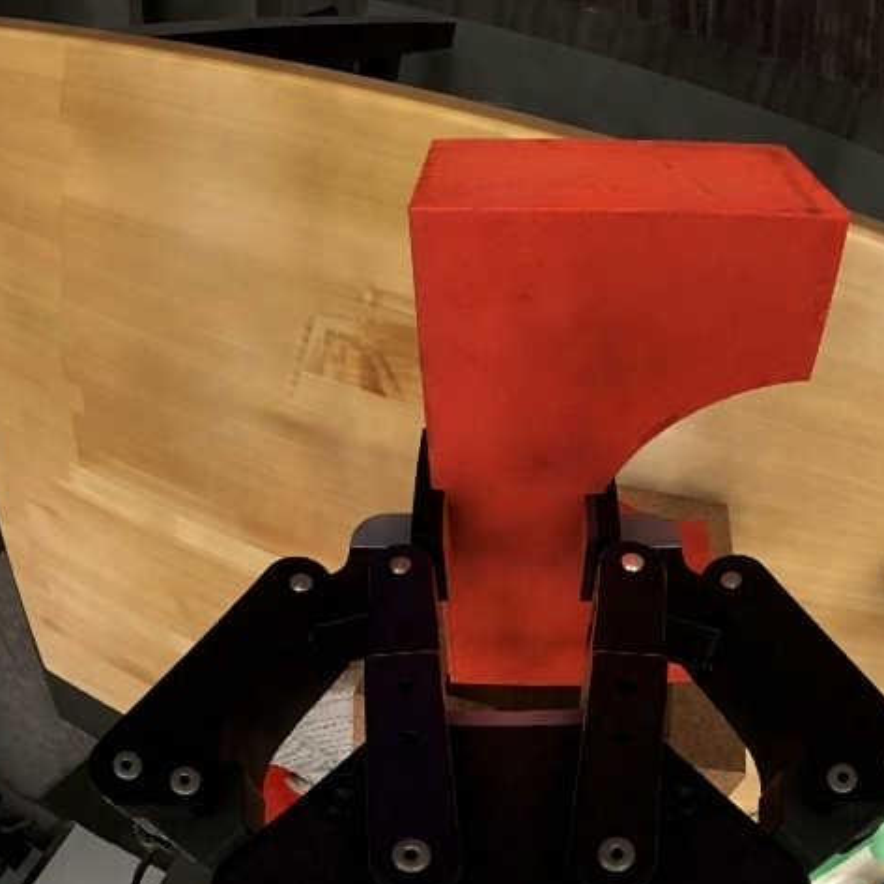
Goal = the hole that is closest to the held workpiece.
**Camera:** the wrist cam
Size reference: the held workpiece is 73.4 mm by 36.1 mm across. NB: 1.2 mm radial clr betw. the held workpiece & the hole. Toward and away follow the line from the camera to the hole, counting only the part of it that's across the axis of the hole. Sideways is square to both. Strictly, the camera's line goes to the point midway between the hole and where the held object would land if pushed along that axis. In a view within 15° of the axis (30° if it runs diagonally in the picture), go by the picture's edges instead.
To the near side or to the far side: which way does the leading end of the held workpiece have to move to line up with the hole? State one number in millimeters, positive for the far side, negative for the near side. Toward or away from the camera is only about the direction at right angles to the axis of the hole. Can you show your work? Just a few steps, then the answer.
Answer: Leading end at (574, 636), hole at (561, 673)
Gap along the axis ≈ 19.9 mm
Pushed straight in, it lands at (561, 673)
Its miss has a component of 0.6 px to the far side
Scale that way ≈ 2.33 px/mm
Offset = 0.6 / 2.33 = 0.3 mm
=> -0.3

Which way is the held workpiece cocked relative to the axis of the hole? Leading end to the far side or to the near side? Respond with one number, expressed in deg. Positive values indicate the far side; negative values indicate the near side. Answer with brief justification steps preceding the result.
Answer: If it were straight, the held workpiece would be seen about 41° from end-on
It's seen about 32° from end-on
Its rear end leans 41 - 32 = 9° to the near side, so its leading end points to the far side
=> 9

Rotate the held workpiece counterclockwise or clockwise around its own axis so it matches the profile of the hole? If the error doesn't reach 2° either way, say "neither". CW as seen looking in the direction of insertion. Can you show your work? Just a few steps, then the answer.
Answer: Across its leading end, its midline runs from (455, 633) to (690, 632)
Matched to the hole, that would run from (458, 617) to (691, 649)
So it's rolled about 10° counterclockwise
=> Clockwise

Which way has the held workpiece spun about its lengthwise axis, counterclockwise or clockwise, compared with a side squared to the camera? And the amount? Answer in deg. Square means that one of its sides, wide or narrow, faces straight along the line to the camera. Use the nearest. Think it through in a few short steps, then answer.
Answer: Across its leading end, its midline runs from (455, 633) to (690, 632)
Square to the camera, that would run from (458, 618) to (691, 647)
So it's rolled about 9° counterclockwise
=> Counterclockwise, 9°

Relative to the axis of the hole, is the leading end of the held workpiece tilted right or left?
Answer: Right

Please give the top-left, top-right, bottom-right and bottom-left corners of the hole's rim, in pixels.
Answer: (462, 607), (674, 650), (670, 740), (432, 691)

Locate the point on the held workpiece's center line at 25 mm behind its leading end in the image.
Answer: (581, 591)

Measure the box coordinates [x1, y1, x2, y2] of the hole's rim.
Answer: [432, 607, 674, 740]

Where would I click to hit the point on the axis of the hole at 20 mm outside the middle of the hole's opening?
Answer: (574, 636)

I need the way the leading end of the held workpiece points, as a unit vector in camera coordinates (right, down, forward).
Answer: [0.04, 0.87, 0.49]

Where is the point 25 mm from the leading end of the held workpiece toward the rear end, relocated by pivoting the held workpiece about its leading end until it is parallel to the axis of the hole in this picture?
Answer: (592, 582)
